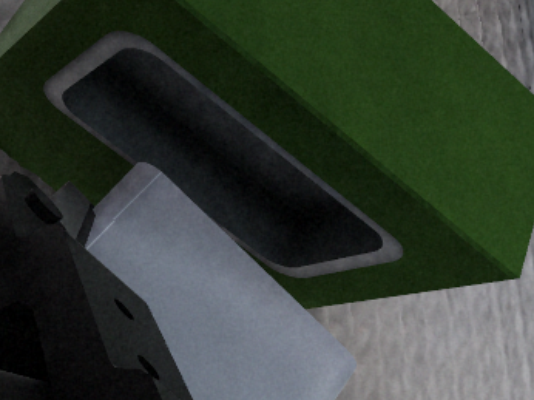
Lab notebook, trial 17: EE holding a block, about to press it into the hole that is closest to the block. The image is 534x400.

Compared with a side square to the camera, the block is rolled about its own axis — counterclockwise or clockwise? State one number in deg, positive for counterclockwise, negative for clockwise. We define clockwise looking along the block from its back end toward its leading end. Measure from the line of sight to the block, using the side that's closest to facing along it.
-9
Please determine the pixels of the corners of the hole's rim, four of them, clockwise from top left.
[52, 99], [135, 39], [395, 247], [281, 270]
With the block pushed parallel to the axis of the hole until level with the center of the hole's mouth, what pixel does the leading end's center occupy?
[245, 234]
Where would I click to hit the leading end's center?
[225, 277]
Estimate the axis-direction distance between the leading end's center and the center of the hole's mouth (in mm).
9.1
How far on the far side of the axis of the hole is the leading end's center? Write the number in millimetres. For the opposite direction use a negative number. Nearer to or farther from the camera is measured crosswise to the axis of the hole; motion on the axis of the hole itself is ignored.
+17.4
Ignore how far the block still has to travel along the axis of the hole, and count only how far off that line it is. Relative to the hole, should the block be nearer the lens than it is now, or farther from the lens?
Nearer
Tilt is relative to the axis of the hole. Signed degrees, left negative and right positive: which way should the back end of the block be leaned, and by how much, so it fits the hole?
+14°
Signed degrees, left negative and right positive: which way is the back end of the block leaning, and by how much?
-14°
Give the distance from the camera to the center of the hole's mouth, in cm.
14.7 cm
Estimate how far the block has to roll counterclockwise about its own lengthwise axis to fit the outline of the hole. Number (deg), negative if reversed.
-12
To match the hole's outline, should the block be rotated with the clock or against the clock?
with
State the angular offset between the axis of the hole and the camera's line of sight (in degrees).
62
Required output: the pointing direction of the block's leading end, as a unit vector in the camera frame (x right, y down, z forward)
[0.61, -0.63, 0.49]
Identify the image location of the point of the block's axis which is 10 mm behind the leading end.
[190, 320]
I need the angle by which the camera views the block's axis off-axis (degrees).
67
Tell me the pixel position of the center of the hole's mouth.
[218, 170]
